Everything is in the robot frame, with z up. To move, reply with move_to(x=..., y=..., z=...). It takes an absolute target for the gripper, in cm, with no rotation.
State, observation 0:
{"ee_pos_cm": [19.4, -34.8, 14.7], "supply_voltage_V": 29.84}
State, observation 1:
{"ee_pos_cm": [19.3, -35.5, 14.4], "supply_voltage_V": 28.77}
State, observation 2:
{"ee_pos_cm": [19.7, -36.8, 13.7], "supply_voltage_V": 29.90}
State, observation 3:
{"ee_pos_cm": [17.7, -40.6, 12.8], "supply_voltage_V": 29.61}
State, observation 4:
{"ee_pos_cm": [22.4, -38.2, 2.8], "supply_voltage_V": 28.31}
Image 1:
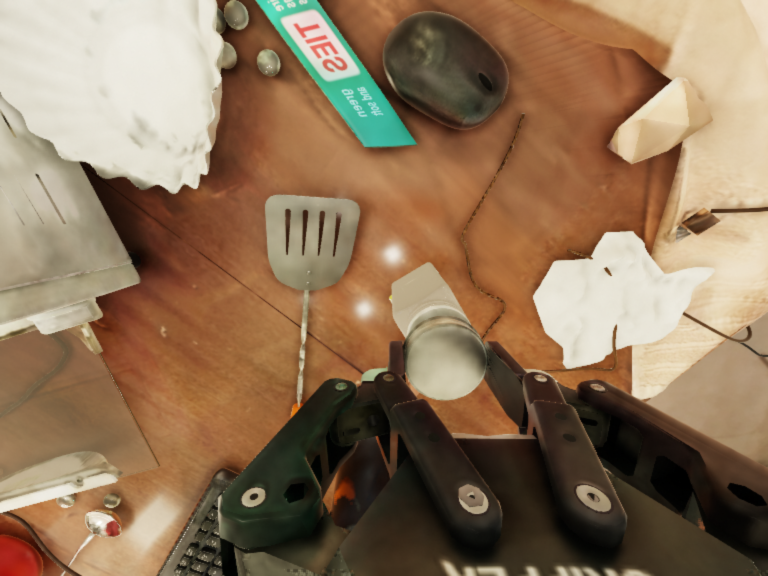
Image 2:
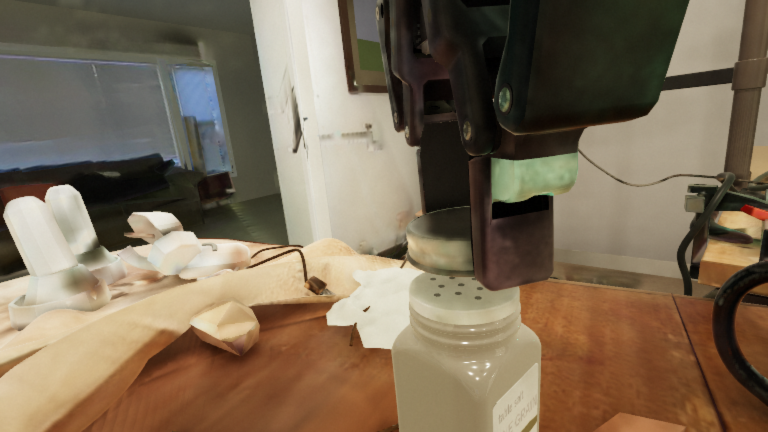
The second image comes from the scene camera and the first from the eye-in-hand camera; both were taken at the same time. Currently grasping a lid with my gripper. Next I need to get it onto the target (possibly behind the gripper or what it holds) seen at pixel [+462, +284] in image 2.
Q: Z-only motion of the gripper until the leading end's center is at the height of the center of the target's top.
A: move_to(x=22.4, y=-38.2, z=1.5)
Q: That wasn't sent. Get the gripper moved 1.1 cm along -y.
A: move_to(x=22.4, y=-39.3, z=2.8)
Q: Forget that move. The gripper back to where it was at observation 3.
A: move_to(x=17.7, y=-40.6, z=12.8)
